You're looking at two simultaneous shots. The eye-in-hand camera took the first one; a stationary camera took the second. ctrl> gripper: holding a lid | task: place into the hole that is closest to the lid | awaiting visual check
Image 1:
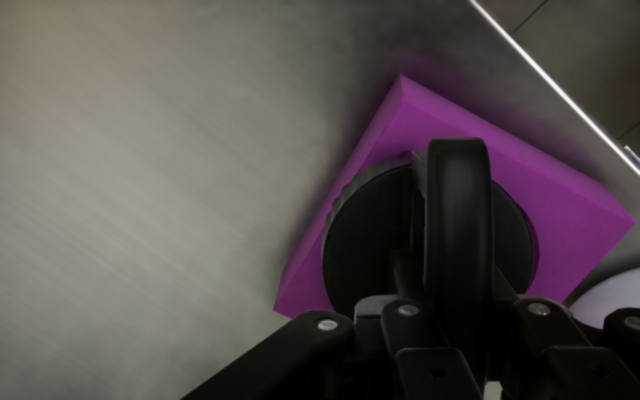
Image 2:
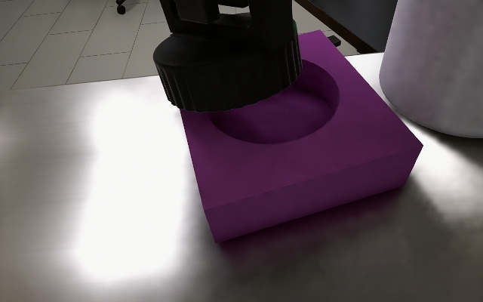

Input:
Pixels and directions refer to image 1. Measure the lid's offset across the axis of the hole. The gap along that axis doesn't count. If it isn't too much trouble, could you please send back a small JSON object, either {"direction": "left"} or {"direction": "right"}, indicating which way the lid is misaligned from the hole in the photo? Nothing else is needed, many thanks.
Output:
{"direction": "left"}
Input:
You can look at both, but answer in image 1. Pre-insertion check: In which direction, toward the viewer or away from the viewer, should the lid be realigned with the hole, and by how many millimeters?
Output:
Away from the viewer, 16 mm
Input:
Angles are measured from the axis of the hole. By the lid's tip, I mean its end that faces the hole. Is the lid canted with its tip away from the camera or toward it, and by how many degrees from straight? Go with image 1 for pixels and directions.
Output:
Tip away from the camera, 11.9°
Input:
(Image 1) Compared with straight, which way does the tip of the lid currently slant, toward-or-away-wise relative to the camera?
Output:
Away from the camera
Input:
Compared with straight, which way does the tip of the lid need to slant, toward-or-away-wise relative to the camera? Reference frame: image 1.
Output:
Toward the camera
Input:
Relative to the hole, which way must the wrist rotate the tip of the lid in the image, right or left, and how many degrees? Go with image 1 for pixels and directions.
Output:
Right, 6.6 degrees
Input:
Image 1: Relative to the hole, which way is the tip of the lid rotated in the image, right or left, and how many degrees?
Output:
Left, 6.6 degrees
